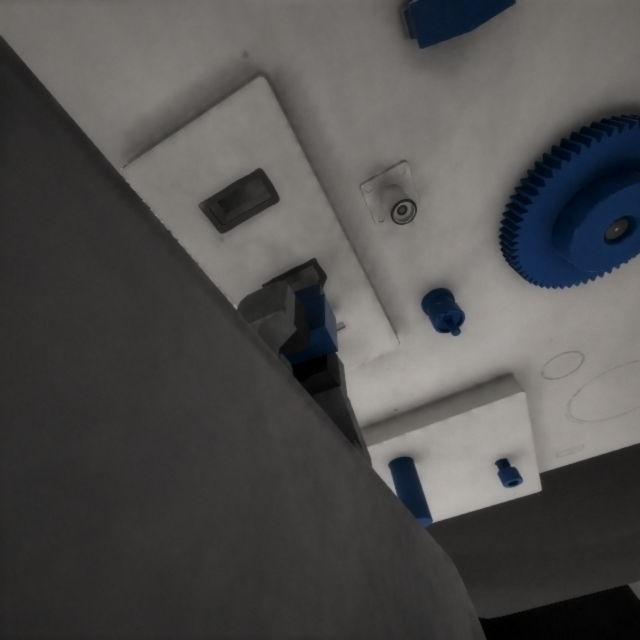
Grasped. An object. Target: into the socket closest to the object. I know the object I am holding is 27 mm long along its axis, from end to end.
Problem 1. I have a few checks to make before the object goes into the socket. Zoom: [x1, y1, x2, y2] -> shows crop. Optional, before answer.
[240, 230, 360, 350]
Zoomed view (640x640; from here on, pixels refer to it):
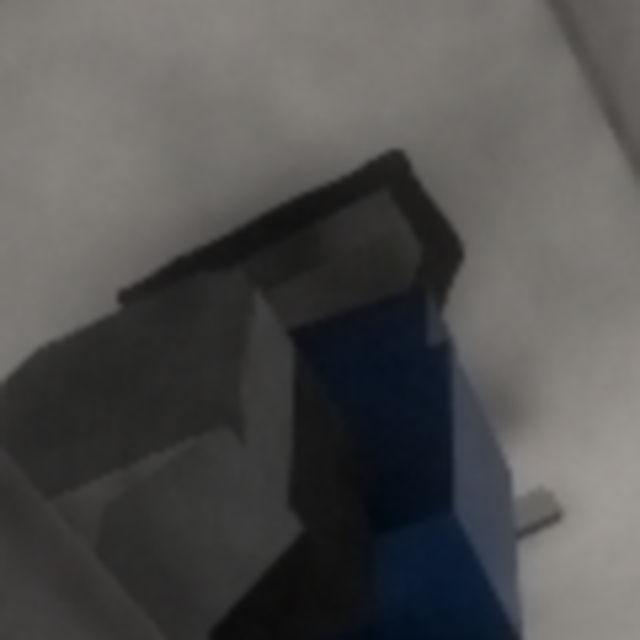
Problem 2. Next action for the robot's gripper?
Swing the object's tail end 5° right, pivoting on its leading end. Move the object 1.8 mm left and 2.7 mm to the near side. Then guide it straight in.
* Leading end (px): [336, 362]
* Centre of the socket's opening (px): [305, 296]
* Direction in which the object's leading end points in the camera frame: [-0.02, -0.65, 0.76]
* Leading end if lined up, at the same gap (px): [308, 333]
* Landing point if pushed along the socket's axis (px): [332, 325]
